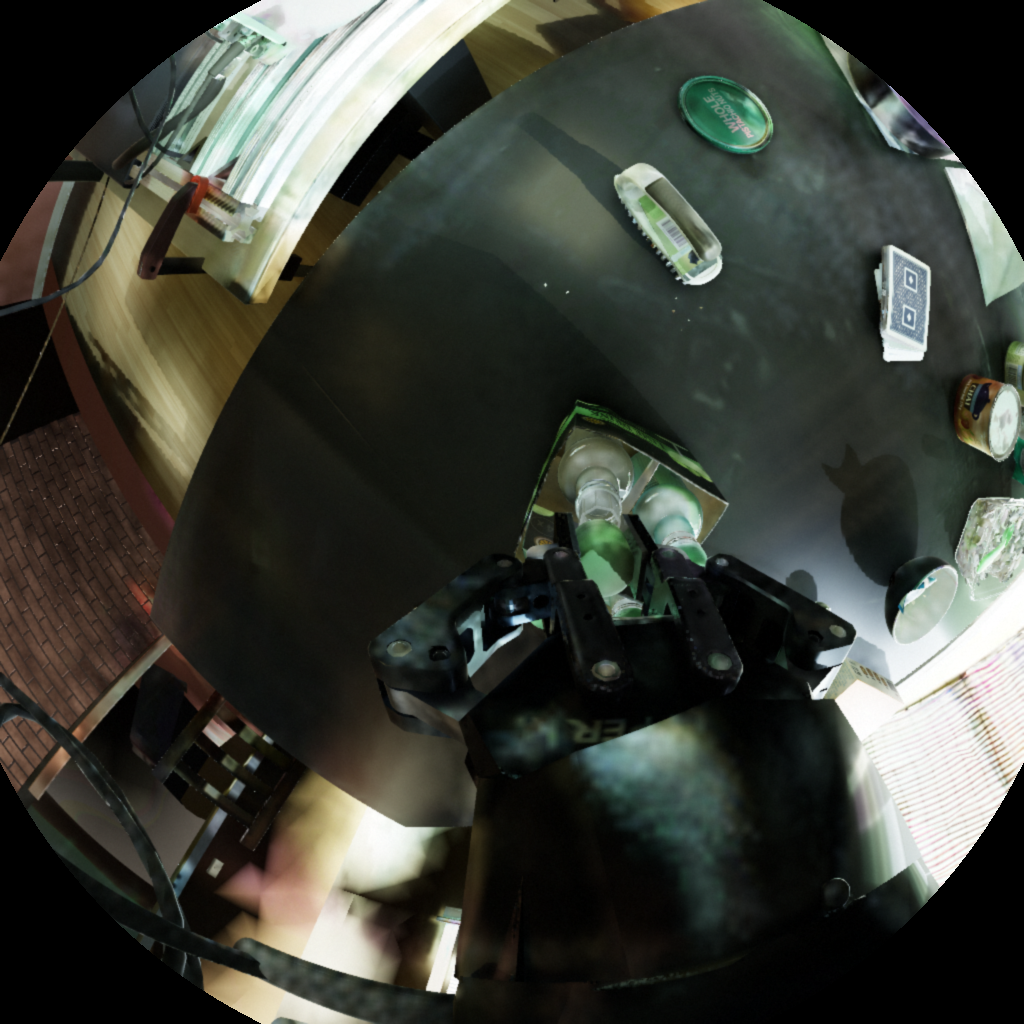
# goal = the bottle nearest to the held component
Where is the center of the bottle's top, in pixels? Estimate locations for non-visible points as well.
(599, 525)

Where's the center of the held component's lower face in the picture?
(596, 545)

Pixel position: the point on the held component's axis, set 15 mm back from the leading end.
(601, 562)

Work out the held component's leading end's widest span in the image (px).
57 px

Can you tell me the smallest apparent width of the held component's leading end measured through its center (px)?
50 px

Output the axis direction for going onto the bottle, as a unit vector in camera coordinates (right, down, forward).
[0.17, -0.43, 0.89]

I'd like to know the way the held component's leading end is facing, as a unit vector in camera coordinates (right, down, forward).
[0.05, -0.37, 0.93]

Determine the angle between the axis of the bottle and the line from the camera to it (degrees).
28°

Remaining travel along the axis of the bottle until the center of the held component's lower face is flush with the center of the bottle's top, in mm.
18.1 mm

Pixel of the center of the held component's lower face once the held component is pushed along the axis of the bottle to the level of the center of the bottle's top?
(595, 526)

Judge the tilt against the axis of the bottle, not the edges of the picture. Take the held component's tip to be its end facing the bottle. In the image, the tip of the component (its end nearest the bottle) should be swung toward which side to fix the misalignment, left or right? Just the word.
right

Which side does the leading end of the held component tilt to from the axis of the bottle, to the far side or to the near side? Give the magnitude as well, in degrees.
Far side, 3°

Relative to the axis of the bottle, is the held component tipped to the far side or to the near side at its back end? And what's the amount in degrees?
Near side, 3°

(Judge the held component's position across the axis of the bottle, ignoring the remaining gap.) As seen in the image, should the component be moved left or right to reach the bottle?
Right

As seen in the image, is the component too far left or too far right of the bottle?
Too far left
